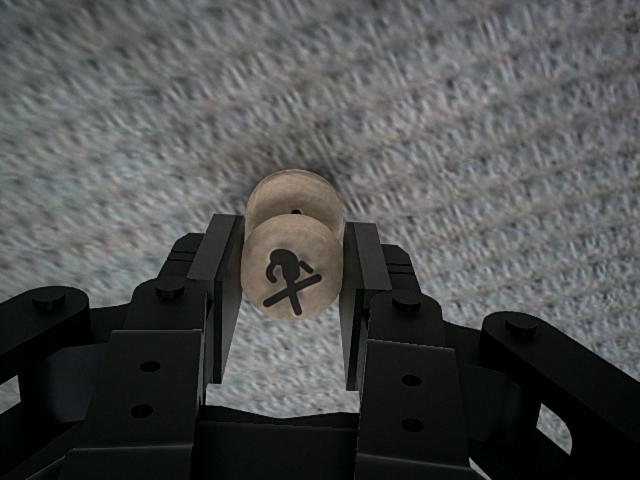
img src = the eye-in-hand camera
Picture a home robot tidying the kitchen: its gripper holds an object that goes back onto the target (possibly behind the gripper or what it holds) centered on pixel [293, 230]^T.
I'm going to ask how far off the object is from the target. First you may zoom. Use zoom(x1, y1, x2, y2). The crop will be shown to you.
zoom(170, 150, 360, 340)
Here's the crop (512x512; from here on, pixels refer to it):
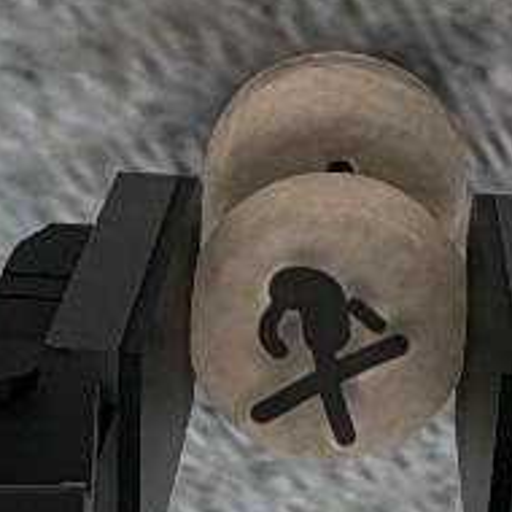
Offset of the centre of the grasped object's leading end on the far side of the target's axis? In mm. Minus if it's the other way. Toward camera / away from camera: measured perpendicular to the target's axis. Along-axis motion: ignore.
0.3
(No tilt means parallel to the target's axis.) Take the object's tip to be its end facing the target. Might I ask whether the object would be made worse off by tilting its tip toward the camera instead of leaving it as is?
No
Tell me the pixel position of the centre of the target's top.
(333, 216)
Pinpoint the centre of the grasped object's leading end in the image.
(331, 291)
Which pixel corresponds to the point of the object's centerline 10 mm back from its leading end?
(327, 339)
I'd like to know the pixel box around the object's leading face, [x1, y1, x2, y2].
[199, 167, 464, 410]
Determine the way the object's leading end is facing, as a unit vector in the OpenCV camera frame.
[-0.01, -0.38, 0.92]
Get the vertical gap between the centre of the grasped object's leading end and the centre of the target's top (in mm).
10.3 mm
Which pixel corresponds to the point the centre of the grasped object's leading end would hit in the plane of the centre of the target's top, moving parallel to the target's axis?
(337, 219)
